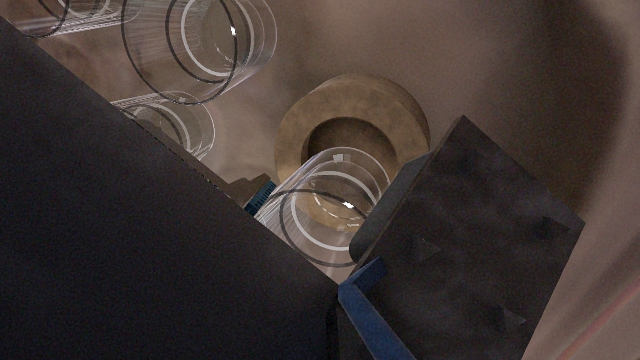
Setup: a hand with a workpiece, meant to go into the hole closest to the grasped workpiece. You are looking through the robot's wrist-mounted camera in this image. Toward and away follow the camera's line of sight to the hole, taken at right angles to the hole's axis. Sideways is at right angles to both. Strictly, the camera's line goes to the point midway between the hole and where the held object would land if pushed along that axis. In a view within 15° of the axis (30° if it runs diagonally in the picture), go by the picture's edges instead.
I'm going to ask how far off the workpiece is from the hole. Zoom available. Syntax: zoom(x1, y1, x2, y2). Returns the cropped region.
zoom(250, 70, 460, 280)
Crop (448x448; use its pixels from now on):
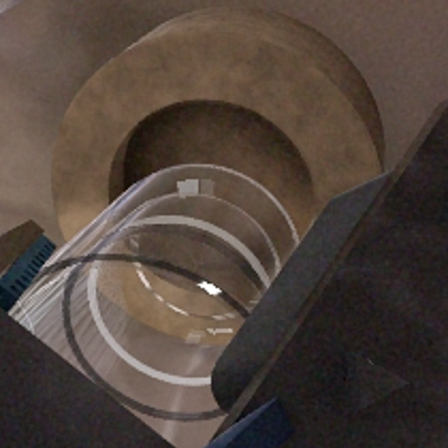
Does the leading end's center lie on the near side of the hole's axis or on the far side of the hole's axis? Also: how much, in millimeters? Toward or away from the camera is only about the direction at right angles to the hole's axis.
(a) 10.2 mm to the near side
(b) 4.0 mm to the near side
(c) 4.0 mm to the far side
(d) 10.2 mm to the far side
d
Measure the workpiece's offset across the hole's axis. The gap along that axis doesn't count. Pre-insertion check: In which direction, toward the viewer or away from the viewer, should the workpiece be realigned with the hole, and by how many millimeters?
Toward the viewer, 10.2 mm
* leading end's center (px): (204, 252)
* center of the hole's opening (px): (208, 202)
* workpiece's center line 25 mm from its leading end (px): (180, 301)
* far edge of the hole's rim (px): (168, 282)
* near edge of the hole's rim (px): (253, 110)
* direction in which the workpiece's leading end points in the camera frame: [0.27, -0.41, 0.87]
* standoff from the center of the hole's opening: 4.7 mm
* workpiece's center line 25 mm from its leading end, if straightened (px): (180, 301)
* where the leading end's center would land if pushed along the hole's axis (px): (208, 244)
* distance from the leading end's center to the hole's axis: 11.3 mm
